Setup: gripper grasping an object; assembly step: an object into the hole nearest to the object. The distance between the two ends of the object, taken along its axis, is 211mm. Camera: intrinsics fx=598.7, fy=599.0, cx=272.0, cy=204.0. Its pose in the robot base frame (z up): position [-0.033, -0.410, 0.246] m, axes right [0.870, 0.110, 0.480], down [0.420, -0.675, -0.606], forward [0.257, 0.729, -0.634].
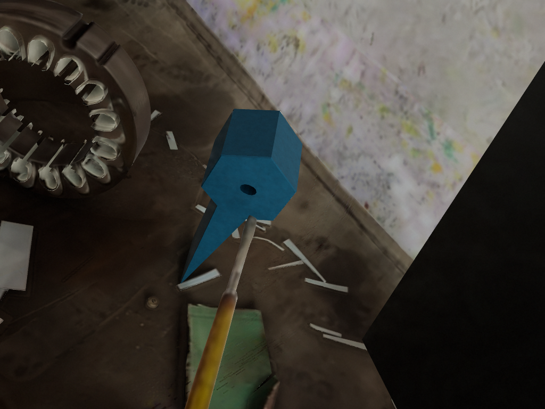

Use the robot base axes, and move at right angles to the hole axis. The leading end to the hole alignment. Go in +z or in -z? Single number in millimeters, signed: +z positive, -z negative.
0

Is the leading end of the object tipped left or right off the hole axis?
right

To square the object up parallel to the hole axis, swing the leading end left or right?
left

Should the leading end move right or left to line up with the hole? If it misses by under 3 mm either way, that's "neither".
left

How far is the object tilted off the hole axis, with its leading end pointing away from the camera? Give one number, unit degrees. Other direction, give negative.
9

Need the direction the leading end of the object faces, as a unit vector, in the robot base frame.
[0.10, 0.99, -0.12]

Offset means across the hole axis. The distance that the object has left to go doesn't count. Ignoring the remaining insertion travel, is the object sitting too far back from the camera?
Yes.

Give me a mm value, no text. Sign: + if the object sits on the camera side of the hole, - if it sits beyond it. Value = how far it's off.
-2

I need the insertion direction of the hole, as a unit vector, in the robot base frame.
[0.00, 1.00, 0.00]

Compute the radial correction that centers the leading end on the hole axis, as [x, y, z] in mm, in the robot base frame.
[-4.7, 0.0, 0.3]
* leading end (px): [253, 217]
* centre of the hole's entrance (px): [248, 189]
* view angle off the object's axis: 36 degrees
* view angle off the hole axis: 42 degrees

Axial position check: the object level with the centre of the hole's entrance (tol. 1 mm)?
no
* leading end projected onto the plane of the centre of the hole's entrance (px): [257, 194]
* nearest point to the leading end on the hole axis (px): [243, 211]
